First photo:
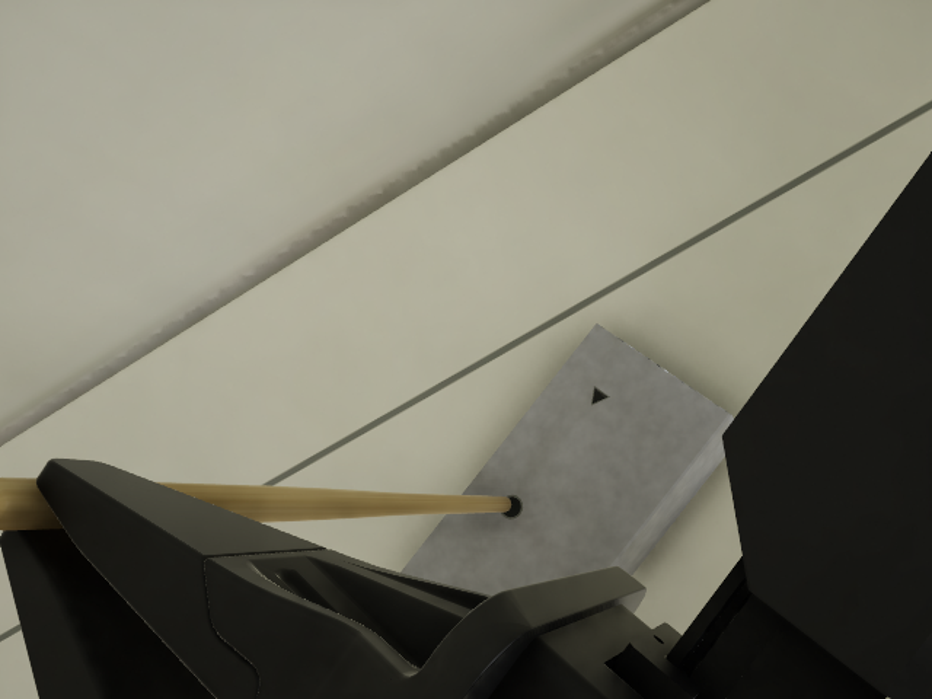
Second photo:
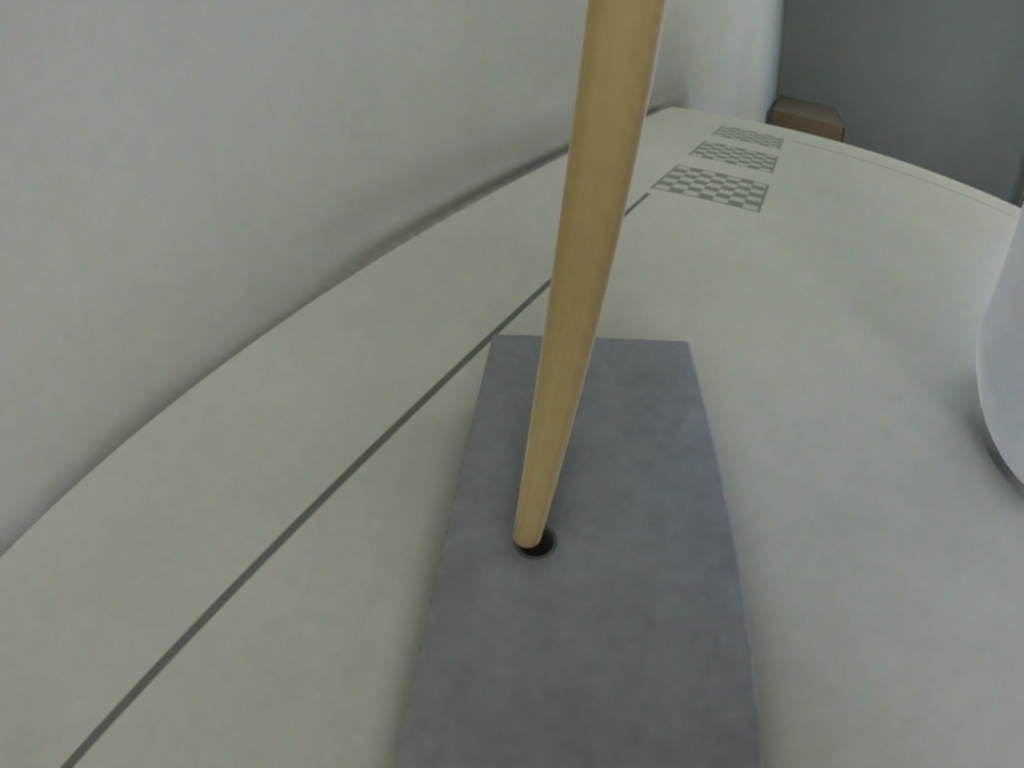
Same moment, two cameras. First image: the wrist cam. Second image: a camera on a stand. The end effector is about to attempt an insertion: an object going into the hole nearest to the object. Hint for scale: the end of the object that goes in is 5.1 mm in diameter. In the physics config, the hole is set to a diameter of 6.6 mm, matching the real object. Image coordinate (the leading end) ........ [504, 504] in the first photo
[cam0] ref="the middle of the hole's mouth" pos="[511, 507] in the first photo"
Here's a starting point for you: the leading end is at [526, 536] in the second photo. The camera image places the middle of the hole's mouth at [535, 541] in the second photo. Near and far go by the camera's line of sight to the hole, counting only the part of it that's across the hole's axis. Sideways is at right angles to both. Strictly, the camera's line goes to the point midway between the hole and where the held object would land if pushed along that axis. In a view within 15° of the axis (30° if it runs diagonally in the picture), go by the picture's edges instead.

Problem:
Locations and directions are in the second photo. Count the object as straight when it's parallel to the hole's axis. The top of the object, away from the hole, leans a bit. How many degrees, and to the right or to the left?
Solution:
6.2° to the right
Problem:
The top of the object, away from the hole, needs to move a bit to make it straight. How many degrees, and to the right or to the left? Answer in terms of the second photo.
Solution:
6.2° to the left
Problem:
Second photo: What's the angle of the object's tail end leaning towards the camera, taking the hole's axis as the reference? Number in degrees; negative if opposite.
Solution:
8.4
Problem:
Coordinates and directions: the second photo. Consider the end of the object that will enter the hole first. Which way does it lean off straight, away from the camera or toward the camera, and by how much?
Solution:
Away from the camera, 8.4°
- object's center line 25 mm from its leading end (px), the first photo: [476, 504]
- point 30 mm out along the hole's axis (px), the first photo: [477, 488]
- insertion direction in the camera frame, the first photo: [0.38, 0.33, 0.87]
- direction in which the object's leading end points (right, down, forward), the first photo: [0.37, 0.15, 0.92]
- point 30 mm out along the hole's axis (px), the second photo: [533, 423]
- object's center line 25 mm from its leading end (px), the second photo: [543, 460]
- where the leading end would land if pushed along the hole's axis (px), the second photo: [527, 543]
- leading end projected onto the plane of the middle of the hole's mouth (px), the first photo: [506, 505]
